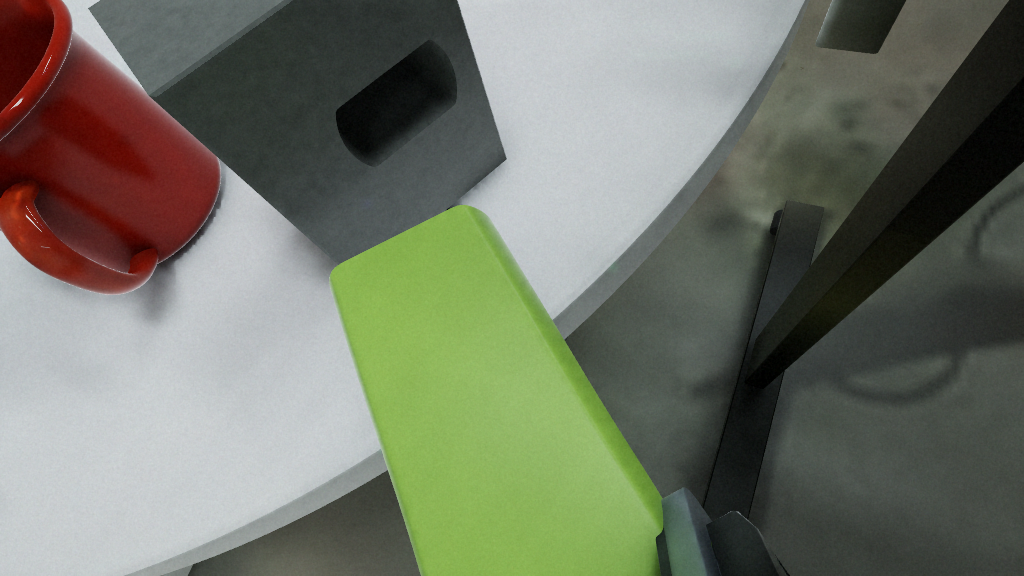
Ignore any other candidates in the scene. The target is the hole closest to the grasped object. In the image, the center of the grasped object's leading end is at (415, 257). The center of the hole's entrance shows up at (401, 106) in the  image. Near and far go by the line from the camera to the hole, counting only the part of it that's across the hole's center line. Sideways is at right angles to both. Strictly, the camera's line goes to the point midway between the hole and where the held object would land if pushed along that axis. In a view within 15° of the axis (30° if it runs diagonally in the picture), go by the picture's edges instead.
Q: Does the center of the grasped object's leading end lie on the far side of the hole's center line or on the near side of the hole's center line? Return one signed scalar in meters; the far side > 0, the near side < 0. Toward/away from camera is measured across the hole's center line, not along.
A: -0.021
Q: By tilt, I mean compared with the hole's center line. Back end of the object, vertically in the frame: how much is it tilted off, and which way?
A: 17°, down
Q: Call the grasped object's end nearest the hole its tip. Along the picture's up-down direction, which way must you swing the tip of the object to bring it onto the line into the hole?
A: Downward
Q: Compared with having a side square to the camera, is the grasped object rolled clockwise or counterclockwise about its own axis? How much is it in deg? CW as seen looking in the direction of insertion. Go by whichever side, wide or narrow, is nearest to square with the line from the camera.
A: counterclockwise, 7°
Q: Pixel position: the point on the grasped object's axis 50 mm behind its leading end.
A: (512, 473)
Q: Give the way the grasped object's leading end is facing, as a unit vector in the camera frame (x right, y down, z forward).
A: [-0.43, -0.82, 0.37]
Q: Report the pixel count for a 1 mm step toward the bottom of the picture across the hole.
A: 3.2
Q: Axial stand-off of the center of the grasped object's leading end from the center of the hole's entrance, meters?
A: 0.059 m
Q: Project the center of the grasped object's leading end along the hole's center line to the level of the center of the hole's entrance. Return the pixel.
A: (295, 128)
